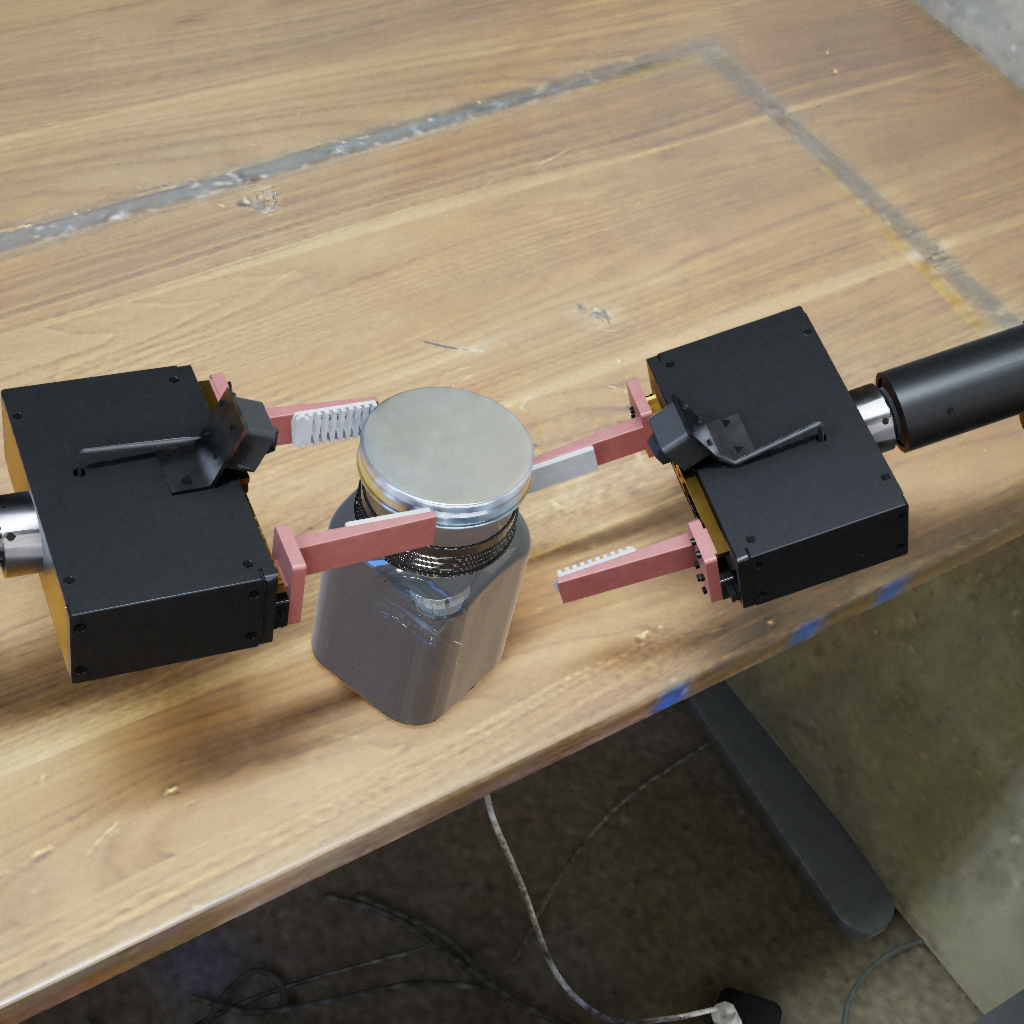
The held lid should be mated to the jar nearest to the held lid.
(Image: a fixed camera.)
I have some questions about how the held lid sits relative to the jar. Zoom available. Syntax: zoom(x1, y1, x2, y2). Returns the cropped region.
zoom(260, 340, 540, 620)
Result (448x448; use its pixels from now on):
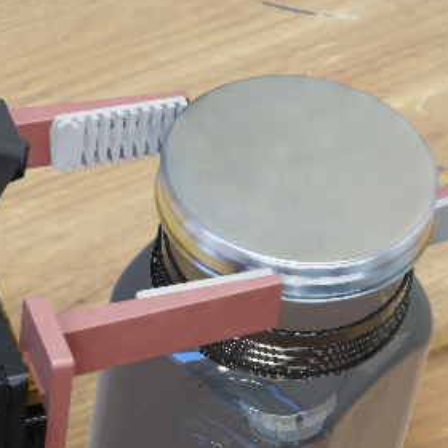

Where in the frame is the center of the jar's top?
(289, 237)

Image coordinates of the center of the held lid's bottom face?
(292, 204)

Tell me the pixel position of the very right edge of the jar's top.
(414, 263)

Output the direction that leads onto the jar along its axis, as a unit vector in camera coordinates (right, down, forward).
[-0.17, 0.65, 0.74]

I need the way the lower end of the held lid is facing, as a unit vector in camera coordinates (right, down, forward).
[-0.14, 0.70, 0.70]

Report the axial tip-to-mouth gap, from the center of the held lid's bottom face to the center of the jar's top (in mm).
14 mm

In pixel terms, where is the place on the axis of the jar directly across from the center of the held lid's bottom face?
(296, 206)

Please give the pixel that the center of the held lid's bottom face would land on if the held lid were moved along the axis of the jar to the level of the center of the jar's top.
(286, 235)

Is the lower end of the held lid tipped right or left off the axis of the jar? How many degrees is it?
Right, 2°

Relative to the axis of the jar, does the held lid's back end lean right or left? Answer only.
Left

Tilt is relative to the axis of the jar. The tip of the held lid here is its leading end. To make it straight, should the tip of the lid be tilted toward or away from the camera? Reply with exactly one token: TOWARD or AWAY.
AWAY

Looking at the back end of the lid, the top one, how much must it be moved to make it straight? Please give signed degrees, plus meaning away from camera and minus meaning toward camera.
-3°
